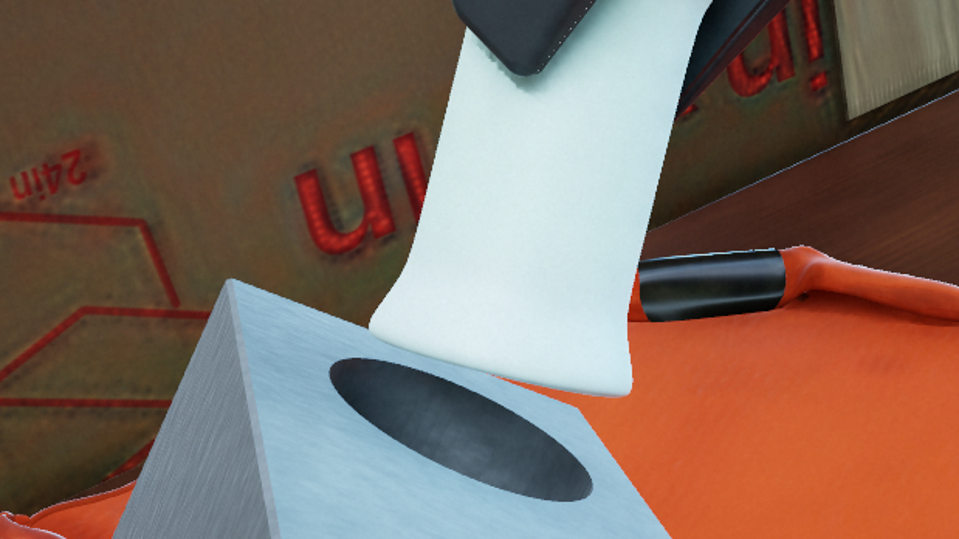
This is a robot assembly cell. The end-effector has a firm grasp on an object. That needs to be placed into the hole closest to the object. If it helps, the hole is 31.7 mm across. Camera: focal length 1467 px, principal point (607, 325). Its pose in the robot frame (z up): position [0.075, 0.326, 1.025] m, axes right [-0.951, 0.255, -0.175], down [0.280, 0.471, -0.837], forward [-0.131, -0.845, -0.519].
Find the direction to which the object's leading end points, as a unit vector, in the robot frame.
[0.50, 0.37, -0.78]

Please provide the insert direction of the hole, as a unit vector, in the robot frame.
[0.64, 0.16, -0.75]

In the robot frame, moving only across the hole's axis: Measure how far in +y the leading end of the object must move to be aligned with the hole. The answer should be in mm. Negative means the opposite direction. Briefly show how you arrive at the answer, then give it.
Move right ≈ -0.6 mm, along [-0.74, 0.39, -0.55]
Move away from the camera ≈ -0.3 mm, along [-0.20, -0.91, -0.36]
y: -0.6 × 0.39 + -0.3 × -0.91 = 0.0 mm
Final answer: 0.0

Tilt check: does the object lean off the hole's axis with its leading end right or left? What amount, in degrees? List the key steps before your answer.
Leading end at (498, 366)
30 mm back along its center line: (564, 99)
If it were straight, that would be at (619, 118)
The difference has a component of 58.0 px left
At about 9.33 px/mm, that's 58.0 / 9.33 = 6.2 mm
Its tail end leans asin(6.2 / 30) = 12° that way, so its leading end points right
Final answer: right, 12°

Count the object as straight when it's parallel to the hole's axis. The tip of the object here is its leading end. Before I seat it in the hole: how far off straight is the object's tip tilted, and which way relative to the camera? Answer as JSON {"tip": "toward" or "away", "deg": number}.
{"tip": "toward", "deg": 9}

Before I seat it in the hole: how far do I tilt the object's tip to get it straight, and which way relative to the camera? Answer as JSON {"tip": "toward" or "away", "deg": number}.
{"tip": "away", "deg": 9}

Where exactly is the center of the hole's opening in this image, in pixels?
(463, 426)

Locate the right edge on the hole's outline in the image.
(593, 488)

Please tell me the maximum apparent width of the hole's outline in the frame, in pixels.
288 px

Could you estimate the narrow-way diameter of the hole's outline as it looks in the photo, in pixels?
81 px

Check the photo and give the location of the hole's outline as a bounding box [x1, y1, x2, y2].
[329, 357, 593, 501]

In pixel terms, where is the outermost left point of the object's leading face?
(367, 334)

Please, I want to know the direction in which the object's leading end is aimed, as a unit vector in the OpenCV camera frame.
[-0.24, 0.97, 0.03]

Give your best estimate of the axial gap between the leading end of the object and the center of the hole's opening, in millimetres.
7.8 mm

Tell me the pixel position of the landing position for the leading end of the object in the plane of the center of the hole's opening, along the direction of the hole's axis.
(468, 428)

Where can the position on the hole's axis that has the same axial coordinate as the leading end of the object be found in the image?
(493, 364)
